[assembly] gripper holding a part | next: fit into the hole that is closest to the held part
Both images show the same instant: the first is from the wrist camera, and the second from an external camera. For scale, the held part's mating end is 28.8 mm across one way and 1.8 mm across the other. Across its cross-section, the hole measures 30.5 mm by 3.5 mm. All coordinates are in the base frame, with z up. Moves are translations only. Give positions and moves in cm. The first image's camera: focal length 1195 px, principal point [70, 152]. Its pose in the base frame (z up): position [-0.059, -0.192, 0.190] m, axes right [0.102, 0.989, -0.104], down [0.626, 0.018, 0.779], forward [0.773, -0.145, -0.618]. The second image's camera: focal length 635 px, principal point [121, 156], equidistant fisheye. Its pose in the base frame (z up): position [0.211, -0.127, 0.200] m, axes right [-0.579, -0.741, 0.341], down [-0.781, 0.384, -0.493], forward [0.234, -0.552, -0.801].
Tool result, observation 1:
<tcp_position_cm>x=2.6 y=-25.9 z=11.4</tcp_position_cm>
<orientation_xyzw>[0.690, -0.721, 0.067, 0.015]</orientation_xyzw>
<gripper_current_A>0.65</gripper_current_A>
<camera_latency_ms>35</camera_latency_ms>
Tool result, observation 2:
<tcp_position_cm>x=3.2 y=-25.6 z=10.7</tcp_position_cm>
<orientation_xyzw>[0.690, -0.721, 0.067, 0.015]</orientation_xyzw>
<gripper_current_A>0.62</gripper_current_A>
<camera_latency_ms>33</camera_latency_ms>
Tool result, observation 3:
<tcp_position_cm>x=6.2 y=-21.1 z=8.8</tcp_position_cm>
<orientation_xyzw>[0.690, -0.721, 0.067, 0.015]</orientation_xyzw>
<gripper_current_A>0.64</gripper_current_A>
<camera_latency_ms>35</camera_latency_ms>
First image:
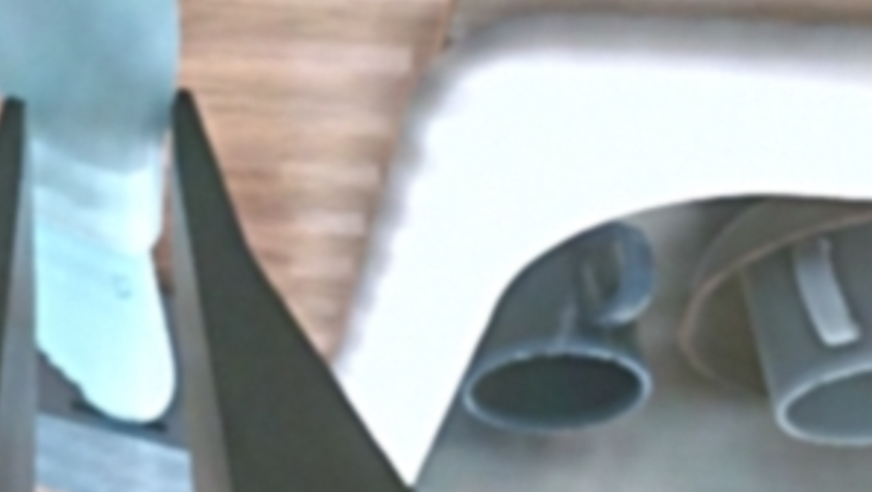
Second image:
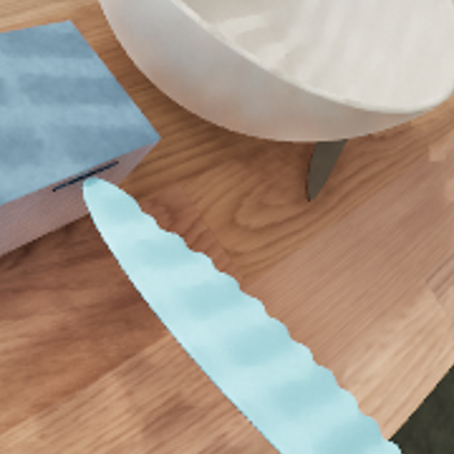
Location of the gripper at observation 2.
x=3.2 y=-25.6 z=10.7
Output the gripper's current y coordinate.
-21.1 cm
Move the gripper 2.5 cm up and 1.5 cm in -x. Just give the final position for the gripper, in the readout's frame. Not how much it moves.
x=4.7 y=-21.1 z=11.3
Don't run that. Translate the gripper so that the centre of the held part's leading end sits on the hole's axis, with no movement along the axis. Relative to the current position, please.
x=0.0 y=0.0 z=0.0
